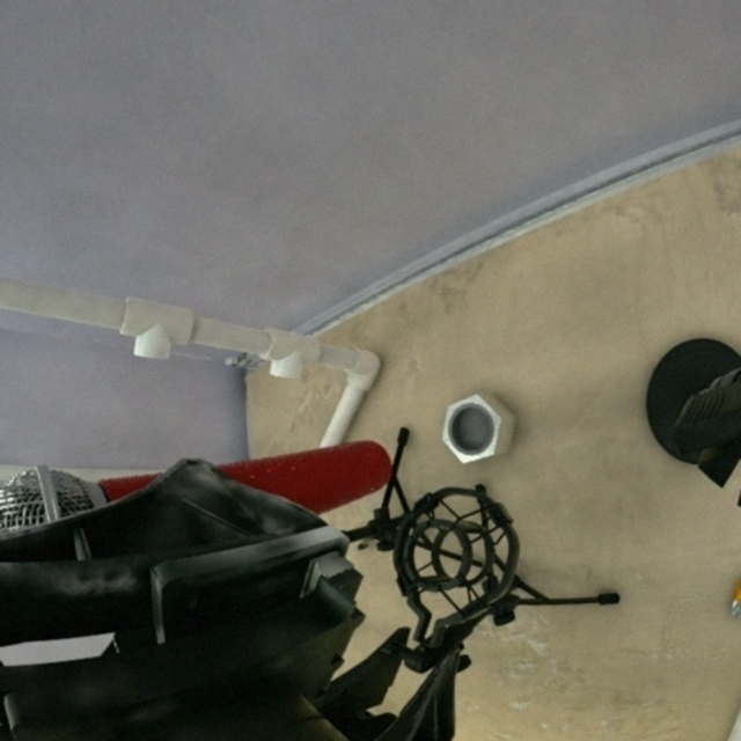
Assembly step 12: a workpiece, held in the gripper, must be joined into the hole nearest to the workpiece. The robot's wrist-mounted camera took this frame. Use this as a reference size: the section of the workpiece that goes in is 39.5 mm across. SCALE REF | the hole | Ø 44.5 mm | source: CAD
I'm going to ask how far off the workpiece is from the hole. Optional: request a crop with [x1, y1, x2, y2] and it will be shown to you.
[200, 290, 520, 610]
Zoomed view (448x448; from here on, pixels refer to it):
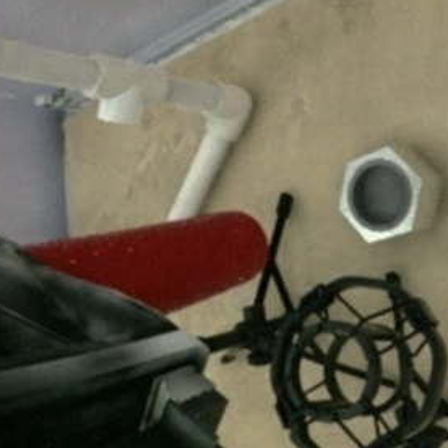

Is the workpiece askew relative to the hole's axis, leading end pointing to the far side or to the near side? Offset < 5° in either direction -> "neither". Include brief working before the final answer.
Leading end at [237, 246]
50 mm back along its center line: [175, 264]
If it were straight, that would be at [160, 254]
The difference has a component of 12.5 px to the near side
At about 1.39 px/mm, that's 12.5 / 1.39 = 9.0 mm
Its rear end leans asin(9.0 / 50) = 10° that way, so its leading end points to the far side
Answer: far side

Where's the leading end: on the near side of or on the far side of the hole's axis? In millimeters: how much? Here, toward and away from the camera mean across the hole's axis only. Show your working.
Leading end at [237, 246], hole at [378, 195]
Gap along the axis ≈ 135.2 mm
Pushed straight in, it lands at [367, 226]
Its miss has a component of 14.5 px to the far side
Scale that way ≈ 1.21 px/mm
Offset = 14.5 / 1.21 = 12.0 mm
Answer: far side, 12.0 mm

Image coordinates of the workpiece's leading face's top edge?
[232, 210]

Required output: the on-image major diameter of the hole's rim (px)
62 px

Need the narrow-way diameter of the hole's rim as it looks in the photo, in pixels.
54 px

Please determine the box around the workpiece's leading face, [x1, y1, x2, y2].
[208, 210, 269, 281]

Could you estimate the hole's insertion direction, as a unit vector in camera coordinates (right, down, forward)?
[0.69, 0.10, 0.72]

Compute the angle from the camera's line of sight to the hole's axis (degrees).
28°
